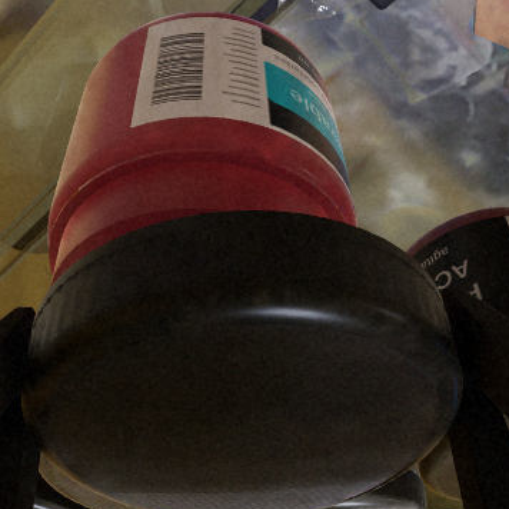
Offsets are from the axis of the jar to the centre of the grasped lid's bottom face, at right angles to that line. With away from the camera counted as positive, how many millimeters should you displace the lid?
14 mm

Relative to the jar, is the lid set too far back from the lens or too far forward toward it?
Too far forward toward the lens, 14 mm.

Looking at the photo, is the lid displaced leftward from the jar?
No

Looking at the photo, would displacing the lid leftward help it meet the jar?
Yes

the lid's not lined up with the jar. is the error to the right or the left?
to the right
